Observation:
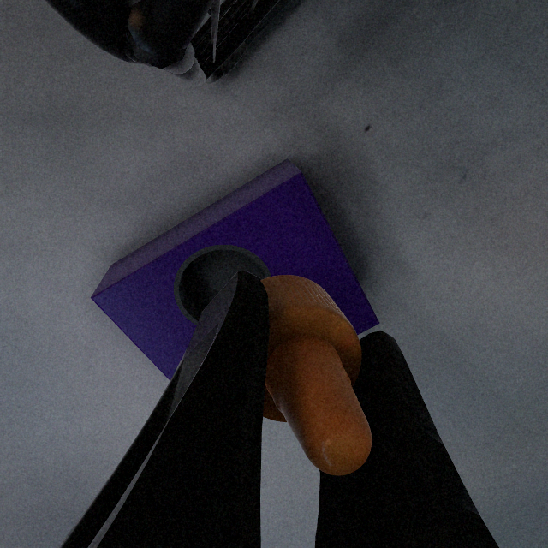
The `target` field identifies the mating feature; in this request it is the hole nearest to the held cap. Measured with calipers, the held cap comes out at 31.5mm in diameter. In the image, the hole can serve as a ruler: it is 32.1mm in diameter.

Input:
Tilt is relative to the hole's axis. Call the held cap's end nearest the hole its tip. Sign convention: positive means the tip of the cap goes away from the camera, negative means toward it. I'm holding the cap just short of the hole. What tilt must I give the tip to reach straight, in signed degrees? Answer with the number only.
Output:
-6
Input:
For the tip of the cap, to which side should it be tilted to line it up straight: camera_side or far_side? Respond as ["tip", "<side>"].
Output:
["tip", "camera_side"]
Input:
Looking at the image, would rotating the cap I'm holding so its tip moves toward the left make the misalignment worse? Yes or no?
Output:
Yes
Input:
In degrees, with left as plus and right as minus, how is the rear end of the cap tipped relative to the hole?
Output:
-5°
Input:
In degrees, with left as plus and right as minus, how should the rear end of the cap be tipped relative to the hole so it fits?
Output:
+5°
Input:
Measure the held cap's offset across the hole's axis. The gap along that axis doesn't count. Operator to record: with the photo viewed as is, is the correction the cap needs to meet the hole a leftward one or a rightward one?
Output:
Leftward
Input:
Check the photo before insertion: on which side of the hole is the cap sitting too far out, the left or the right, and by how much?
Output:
The right, 15.8 mm
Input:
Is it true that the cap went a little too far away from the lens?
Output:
No
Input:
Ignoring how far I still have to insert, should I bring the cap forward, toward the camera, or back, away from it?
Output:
I should bring it back.
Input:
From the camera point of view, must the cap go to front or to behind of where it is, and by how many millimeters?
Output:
To behind, 5.8 mm
